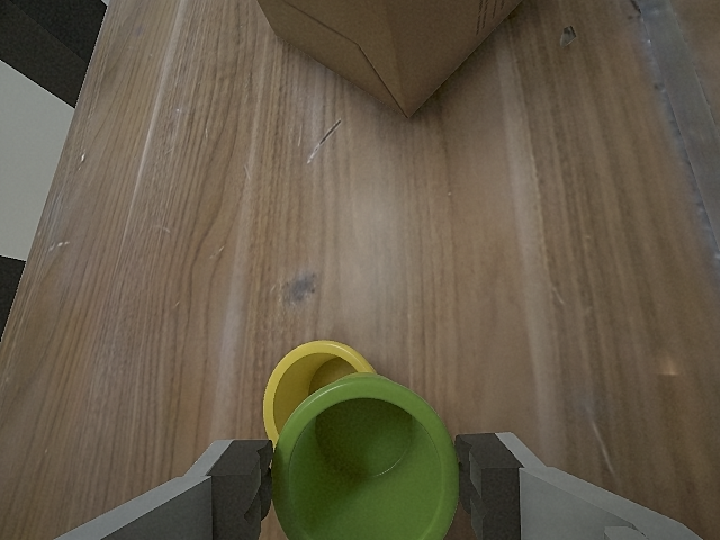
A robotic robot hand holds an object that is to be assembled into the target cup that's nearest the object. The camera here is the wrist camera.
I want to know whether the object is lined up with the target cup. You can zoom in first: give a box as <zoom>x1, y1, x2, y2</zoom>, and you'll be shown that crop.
<zoom>120, 190, 470, 540</zoom>
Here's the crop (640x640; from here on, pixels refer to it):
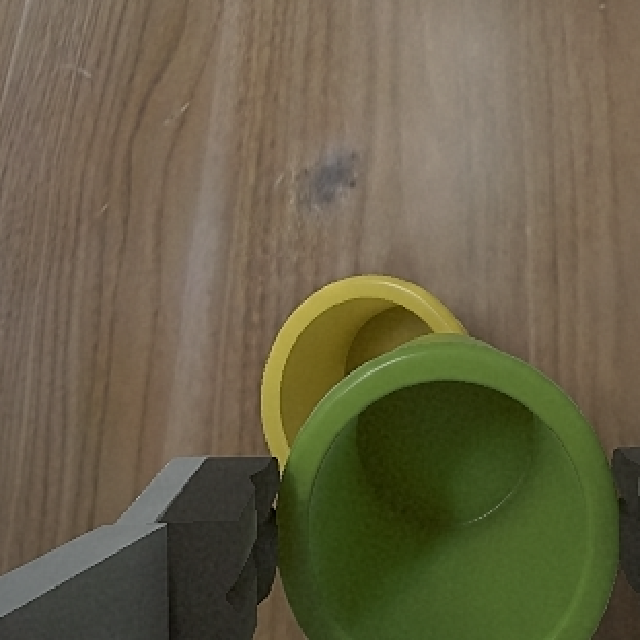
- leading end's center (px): [445, 428]
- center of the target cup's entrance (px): [363, 396]
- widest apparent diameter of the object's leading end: 196 px
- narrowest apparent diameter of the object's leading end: 185 px
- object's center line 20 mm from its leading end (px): [446, 474]
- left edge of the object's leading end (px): [353, 431]
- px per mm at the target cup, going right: 4.0
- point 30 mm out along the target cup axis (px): [300, 425]
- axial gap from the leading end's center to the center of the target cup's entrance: 5.9 mm
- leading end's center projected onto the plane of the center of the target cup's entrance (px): [452, 422]
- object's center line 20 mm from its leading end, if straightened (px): [418, 454]
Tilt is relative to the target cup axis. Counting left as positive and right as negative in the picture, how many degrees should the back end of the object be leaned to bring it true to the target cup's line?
14°
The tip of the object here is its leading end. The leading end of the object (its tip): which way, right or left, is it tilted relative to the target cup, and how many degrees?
Left, 14°
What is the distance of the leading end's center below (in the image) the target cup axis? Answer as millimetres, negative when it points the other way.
4.4
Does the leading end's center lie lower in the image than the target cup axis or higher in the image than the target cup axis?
lower
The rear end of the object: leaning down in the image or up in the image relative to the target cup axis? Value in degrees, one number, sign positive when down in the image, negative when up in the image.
9
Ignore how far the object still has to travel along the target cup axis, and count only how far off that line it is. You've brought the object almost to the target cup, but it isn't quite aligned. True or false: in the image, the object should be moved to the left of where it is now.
True
